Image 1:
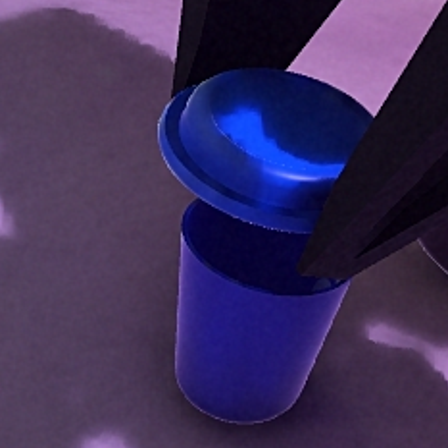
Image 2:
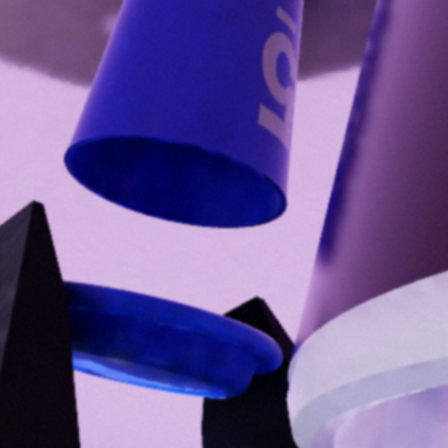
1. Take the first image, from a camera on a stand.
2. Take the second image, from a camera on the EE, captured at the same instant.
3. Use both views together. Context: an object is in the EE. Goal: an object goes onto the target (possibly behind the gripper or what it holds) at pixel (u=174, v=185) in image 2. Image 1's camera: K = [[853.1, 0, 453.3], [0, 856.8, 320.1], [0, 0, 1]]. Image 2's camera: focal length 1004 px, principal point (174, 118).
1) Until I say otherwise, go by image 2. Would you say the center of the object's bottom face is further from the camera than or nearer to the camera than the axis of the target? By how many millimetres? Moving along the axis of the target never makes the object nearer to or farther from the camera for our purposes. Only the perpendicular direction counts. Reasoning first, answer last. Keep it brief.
Image 2: leading end at (140, 318), target at (174, 185)
Image 1: leading end at (284, 157), target at (273, 237)
Let g be the gap along the axis, d the offset away from image 2's camera, and s the offset to the right in image 2
s ≈ -0.5 mm
In image 2 it looks 17.9 mm out along the axis: 0.94 g + 0.35 d = 17.9
In image 1 it looks 12.5 mm out along the axis: 0.81 g - 0.57 d - 0.14 s = 12.5
Solving: g = 17.8 mm, d = 3.4 mm
Final answer: 3.4 mm further

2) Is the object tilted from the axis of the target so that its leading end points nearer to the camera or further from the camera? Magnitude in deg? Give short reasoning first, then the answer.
If it were straight, the object would be seen about 77° from end-on
It's seen about 81° from end-on
Its tail end leans 81 - 77 = 4° further from the camera, so its leading end points nearer to the camera
Final answer: 4° nearer

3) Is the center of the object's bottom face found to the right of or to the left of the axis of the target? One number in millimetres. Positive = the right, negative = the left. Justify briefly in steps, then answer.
Leading end at (140, 318), target at (174, 185)
Gap along the axis ≈ 17.8 mm
Pushed straight on, it lands at (169, 193)
Its miss has a component of 3.4 px to the left
Scale that way ≈ 7.31 px/mm
Offset = 3.4 / 7.31 = 0.5 mm
Final answer: -0.5
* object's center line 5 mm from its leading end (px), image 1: (290, 131)
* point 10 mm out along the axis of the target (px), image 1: (285, 189)
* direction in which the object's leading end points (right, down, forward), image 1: [-0.31, 0.69, 0.65]
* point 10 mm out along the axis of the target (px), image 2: (158, 255)
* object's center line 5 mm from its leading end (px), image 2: (132, 356)
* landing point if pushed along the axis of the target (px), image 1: (263, 246)

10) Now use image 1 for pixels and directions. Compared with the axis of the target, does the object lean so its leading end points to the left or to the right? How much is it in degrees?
1° right
